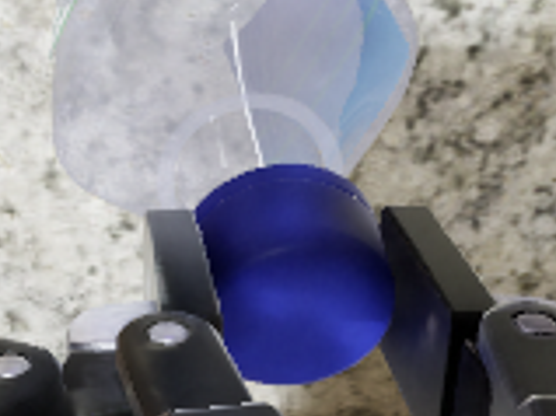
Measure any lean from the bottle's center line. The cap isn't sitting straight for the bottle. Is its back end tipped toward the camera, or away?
Away
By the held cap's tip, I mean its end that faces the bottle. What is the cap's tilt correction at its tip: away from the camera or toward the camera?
The tip needs 5° away from the camera.
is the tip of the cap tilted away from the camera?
no
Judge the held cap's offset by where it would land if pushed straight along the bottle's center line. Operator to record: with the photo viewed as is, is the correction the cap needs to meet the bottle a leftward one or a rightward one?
Leftward
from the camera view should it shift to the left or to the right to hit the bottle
to the left
